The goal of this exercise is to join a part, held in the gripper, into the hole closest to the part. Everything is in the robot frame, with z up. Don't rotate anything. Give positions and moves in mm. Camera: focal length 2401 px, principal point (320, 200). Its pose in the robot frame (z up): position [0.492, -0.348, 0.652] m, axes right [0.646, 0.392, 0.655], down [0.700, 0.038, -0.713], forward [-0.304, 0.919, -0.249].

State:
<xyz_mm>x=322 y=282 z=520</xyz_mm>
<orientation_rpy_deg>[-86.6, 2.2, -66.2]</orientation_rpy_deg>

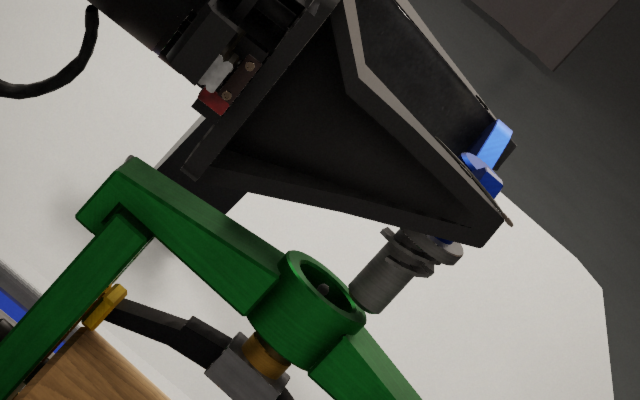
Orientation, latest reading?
[-86.6, 2.2, -66.2]

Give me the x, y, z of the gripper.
x=322 y=282 z=520
